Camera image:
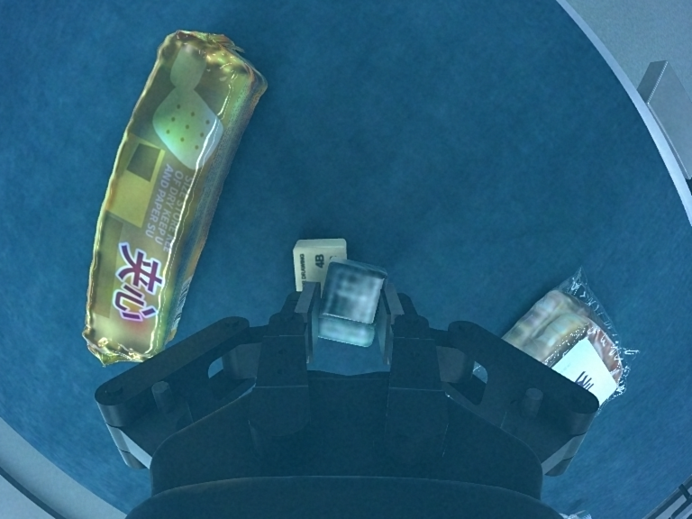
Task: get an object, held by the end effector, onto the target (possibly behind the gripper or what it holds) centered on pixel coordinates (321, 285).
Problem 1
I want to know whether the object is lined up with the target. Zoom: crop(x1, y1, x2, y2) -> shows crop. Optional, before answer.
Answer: crop(240, 220, 440, 420)
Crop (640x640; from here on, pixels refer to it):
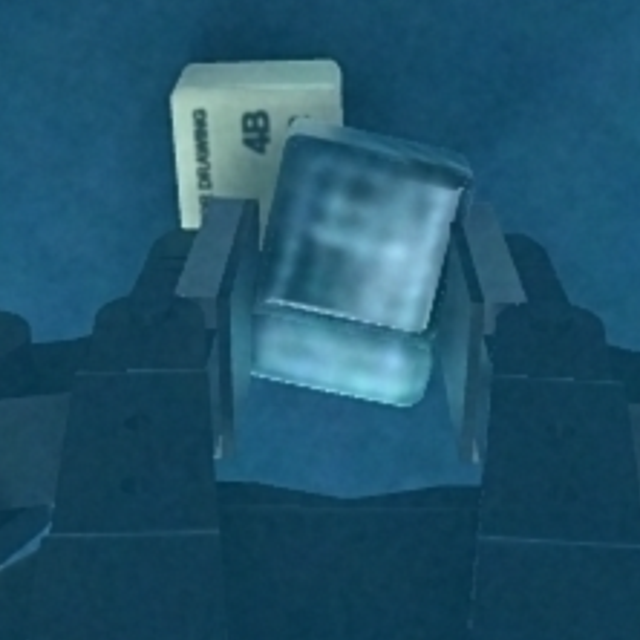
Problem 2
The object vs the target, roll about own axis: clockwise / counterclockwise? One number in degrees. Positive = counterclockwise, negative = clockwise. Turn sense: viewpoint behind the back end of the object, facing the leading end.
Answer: -14
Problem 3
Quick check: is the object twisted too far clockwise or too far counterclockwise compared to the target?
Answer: clockwise
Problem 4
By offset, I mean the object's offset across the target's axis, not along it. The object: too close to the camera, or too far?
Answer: Too far
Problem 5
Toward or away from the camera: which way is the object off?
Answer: Away from the camera
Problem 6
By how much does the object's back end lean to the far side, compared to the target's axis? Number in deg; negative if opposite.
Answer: -9
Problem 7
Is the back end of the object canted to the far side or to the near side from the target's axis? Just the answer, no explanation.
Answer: Near side
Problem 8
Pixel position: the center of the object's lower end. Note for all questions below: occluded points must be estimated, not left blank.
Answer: x=354, y=244
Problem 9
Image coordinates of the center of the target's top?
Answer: x=260, y=210
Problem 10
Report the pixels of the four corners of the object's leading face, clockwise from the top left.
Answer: x=291, y=112, x=469, y=152, x=412, y=366, x=244, y=331
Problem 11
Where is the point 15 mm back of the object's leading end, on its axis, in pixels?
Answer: x=354, y=275
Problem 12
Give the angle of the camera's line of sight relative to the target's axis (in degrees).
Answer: 24°
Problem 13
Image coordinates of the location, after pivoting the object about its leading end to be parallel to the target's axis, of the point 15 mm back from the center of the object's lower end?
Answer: x=355, y=290
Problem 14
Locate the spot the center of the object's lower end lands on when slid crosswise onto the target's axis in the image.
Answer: x=257, y=226
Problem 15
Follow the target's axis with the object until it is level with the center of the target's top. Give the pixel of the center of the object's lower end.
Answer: x=353, y=227
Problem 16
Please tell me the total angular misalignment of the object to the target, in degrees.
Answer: 9°
